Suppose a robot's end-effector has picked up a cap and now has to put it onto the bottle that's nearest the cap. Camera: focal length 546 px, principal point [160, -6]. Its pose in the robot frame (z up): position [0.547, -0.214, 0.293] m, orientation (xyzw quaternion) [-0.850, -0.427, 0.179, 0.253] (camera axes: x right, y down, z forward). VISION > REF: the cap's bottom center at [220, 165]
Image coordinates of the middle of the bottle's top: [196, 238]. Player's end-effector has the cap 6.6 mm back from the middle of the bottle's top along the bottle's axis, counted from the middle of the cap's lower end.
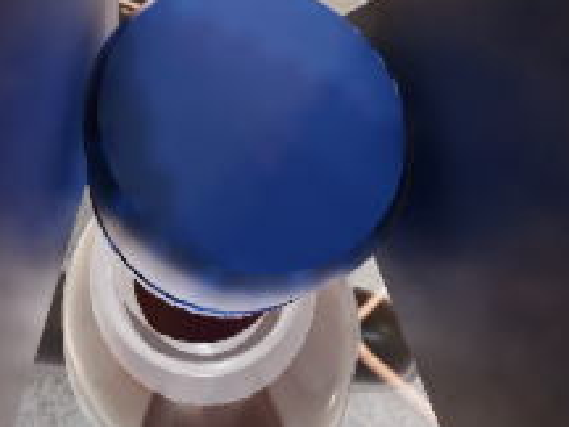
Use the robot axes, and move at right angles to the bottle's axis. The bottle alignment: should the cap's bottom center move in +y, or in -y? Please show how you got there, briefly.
Move right ≈ -3.3 mm, along [0.57, 0.82, 0.00]
Move down in the image ≈ 6.6 mm, along [0.82, -0.57, 0.00]
y: -3.3 × 0.82 + 6.6 × -0.57 = -6.5 mm
Final answer: -y

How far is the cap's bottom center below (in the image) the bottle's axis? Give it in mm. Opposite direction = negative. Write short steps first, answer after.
Bottom at [220, 165], bottle at [196, 238]
Gap along the axis ≈ 6.6 mm
Pushed straight on, it lands at [220, 182]
Its miss has a component of 55.5 px up in the image
Scale that way ≈ 8.38 px/mm
Offset = 55.5 / 8.38 = 6.6 mm
Final answer: -6.6

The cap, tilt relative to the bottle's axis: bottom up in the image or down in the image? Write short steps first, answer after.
Bottom at [220, 165]
10 mm back along its center line: [234, 137]
If it were straight, that would be at [220, 133]
The difference has a component of 4.8 px down in the image
At about 9.38 px/mm, that's 4.8 / 9.38 = 0.5 mm
Its top leans asin(0.5 / 10) = 3° that way, so its bottom points up in the image
Final answer: up

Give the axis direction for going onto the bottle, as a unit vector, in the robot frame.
[0.00, 0.00, -1.00]

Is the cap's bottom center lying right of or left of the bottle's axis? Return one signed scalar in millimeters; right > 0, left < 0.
3.3

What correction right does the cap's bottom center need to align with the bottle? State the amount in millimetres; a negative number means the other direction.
-3.3

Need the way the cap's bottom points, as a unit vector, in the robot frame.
[-0.12, -0.08, -0.99]

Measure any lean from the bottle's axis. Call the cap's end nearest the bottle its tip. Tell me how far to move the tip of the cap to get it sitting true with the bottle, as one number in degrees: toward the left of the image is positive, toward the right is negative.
-8°

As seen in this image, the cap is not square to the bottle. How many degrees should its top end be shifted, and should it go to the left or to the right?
8 degrees, to the left
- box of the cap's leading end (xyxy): [88, 47, 351, 316]
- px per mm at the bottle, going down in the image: 8.9
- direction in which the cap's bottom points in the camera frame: [-0.05, 0.54, 0.84]
